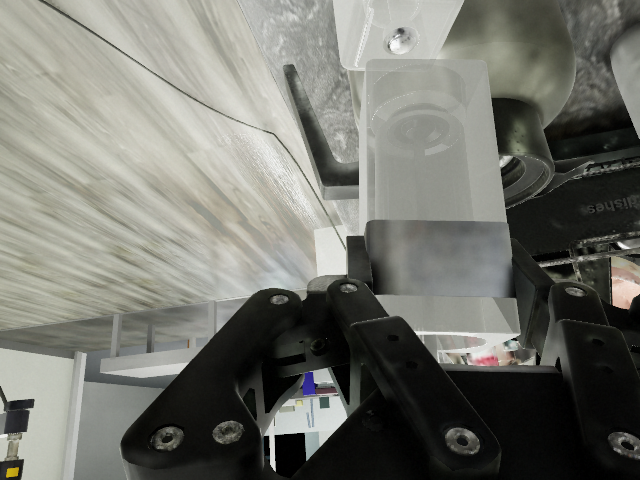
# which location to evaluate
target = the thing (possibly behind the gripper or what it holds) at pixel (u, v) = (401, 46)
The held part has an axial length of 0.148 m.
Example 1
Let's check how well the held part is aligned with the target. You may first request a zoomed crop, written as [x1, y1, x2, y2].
[330, 30, 510, 210]
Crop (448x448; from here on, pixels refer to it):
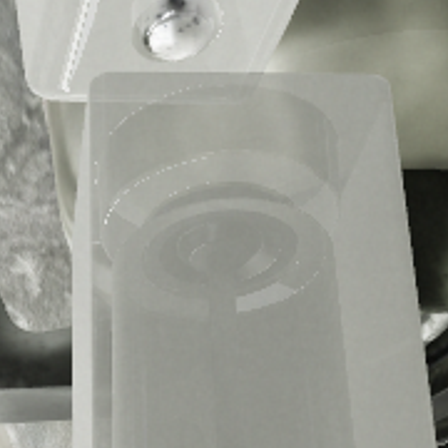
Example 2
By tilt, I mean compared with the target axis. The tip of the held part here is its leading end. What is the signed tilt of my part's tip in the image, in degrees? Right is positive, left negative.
6°
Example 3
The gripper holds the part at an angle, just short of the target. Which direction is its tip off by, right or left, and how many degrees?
Right, 6 degrees
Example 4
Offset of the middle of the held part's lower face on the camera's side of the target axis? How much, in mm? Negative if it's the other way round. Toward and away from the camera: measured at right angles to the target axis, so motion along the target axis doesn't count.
-4
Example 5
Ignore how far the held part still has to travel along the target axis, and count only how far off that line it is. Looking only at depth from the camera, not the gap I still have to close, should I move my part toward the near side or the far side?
Toward the near side.
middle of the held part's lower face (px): [214, 167]
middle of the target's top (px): [179, 41]
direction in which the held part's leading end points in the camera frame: [0.03, -0.93, 0.36]
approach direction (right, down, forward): [-0.08, -0.93, 0.37]
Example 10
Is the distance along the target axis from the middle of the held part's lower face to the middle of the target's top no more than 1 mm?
no
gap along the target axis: 25 mm
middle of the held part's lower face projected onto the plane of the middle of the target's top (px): [193, 55]
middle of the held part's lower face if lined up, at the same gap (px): [200, 154]
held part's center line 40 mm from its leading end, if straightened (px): [253, 369]
